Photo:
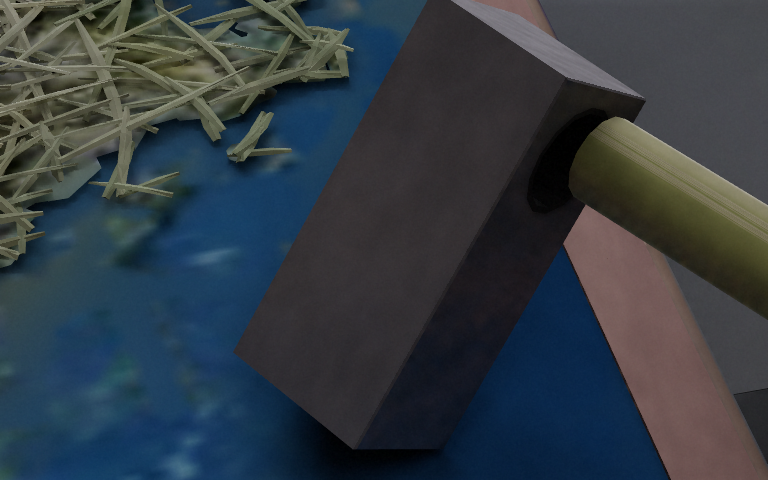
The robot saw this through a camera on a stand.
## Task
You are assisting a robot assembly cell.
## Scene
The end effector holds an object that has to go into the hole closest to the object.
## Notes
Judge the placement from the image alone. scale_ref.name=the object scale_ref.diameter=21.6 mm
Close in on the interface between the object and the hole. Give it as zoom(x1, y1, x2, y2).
zoom(420, 0, 760, 340)
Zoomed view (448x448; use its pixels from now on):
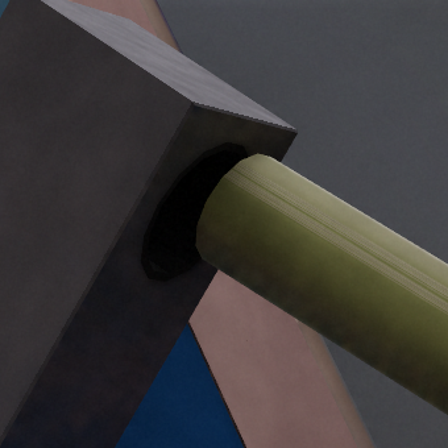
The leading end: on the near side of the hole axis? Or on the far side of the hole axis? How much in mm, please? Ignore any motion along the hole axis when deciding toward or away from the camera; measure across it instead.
Far side, 4.4 mm
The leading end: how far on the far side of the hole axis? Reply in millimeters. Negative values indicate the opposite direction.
4.4
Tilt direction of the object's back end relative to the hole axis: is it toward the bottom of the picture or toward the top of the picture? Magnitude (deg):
Up, 2.2°
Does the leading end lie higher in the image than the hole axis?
Yes
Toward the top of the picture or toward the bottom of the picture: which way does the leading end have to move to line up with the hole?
Down
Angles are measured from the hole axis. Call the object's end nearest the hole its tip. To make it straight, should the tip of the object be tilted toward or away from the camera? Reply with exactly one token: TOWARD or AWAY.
TOWARD
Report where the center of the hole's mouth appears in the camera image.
[196, 212]
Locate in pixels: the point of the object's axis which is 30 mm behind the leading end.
[367, 289]
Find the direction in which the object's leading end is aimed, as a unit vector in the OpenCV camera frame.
[-0.70, -0.48, 0.52]
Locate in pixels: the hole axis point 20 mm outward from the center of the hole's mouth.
[281, 271]
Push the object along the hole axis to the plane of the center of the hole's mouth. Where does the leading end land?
[220, 196]
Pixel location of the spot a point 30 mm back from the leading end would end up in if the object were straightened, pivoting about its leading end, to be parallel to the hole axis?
[367, 297]
